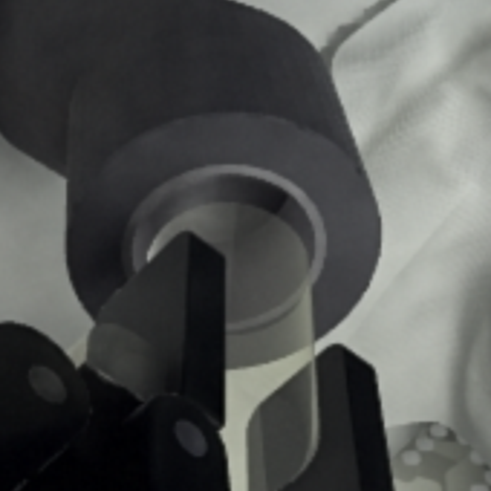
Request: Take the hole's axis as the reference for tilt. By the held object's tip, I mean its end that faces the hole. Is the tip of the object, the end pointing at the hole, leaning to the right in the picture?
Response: Yes
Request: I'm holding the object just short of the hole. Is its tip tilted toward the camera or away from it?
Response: Away from the camera.
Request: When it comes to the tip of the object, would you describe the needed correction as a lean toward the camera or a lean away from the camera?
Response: Toward
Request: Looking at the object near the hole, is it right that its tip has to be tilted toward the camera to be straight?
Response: Yes
